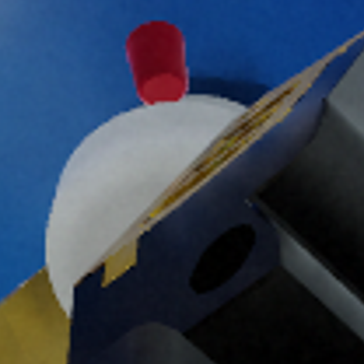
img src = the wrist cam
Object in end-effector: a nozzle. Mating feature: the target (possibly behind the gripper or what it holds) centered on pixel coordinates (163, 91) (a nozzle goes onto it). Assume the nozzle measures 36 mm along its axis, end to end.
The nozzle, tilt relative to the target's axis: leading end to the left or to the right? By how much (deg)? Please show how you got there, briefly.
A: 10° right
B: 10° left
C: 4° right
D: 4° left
Leading end at (186, 216)
10 mm back along its center line: (180, 263)
If it were straight, that would be at (197, 274)
The difference has a component of 14.6 px to the left
At about 8.6 px/mm, that's 14.6 / 8.6 = 1.7 mm
Its tail end leans asin(1.7 / 10) = 10° that way, so its leading end points to the right
Answer: A
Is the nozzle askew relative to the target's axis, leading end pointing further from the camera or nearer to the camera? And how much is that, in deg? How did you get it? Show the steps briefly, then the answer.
If it were straight, the nozzle would be seen about 44° from end-on
It's seen about 33° from end-on
Its tail end leans 44 - 33 = 11° nearer to the camera, so its leading end points further from the camera
Answer: 11° further
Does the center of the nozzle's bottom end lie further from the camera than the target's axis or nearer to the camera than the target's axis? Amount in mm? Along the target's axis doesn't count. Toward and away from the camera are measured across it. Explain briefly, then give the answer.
Leading end at (186, 216), target at (163, 91)
Gap along the axis ≈ 26.7 mm
Pushed straight on, it lands at (162, 80)
Its miss has a component of 10.6 px nearer to the camera
Scale that way ≈ 5.76 px/mm
Offset = 10.6 / 5.76 = 1.8 mm
Answer: 1.8 mm nearer
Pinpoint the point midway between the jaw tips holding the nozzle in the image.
(183, 224)
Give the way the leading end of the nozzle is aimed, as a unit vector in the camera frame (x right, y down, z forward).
[0.14, -0.53, 0.84]
